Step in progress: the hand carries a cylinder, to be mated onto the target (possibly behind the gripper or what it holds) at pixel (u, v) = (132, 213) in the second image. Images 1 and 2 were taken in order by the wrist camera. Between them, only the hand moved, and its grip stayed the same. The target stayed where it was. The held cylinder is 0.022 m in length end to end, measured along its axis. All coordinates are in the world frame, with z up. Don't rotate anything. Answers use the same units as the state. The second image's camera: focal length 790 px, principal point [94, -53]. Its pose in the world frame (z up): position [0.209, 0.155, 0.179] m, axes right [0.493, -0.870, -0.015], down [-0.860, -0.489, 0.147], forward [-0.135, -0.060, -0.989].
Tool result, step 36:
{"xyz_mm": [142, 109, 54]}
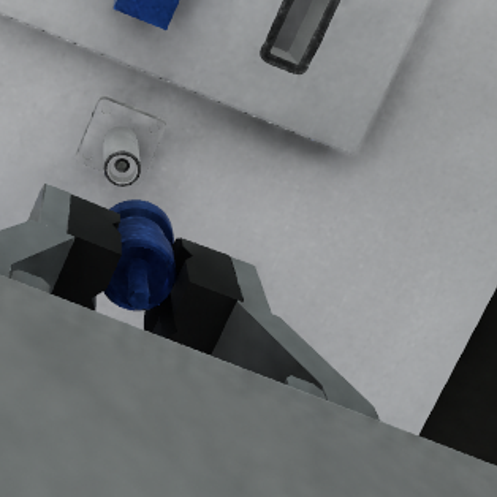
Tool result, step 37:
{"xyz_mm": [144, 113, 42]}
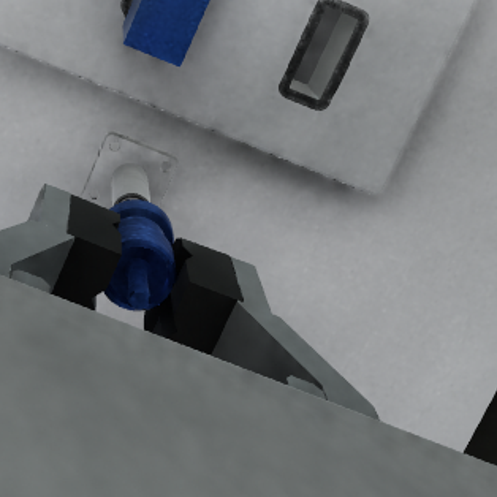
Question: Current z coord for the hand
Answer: 42 mm
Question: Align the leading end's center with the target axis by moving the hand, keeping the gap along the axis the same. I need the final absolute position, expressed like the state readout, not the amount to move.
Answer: [141, 111, 42]
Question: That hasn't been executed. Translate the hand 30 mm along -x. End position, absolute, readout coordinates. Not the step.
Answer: [114, 113, 42]
